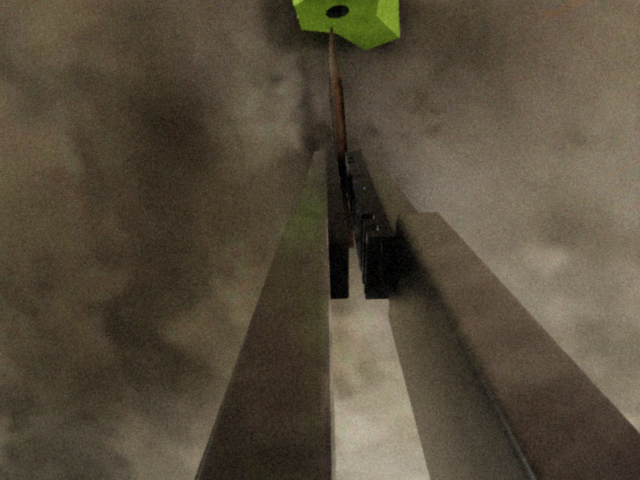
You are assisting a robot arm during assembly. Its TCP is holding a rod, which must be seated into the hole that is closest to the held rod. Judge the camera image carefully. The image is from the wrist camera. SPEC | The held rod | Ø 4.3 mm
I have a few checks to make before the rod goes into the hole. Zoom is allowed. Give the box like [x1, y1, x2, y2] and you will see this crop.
[250, 0, 410, 160]
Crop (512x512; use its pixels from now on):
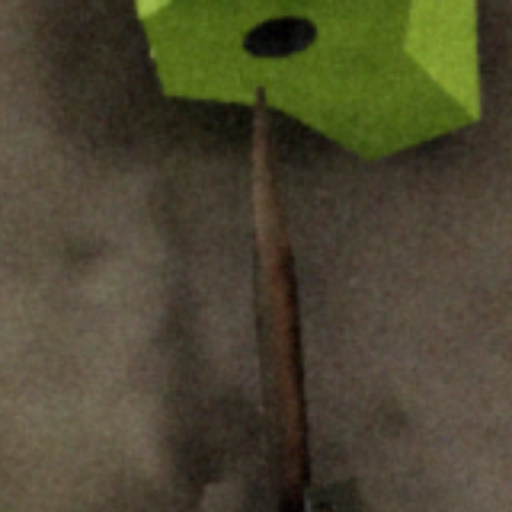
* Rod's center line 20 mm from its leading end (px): [277, 326]
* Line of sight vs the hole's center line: 64 degrees
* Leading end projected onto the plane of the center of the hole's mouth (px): [256, 53]
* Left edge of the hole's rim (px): [247, 43]
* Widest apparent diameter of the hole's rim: 65 px
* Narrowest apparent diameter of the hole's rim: 35 px
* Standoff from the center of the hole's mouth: 2.8 mm
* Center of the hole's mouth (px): [280, 38]
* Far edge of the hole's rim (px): [281, 55]
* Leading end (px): [259, 89]
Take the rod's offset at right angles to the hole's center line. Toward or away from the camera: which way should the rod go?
Toward the camera
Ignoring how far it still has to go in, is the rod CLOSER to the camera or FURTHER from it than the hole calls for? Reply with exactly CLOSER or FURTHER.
FURTHER
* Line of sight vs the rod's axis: 66 degrees
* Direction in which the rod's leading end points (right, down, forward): [-0.09, -0.98, -0.20]
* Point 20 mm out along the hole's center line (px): [299, 285]
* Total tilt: 1 degree
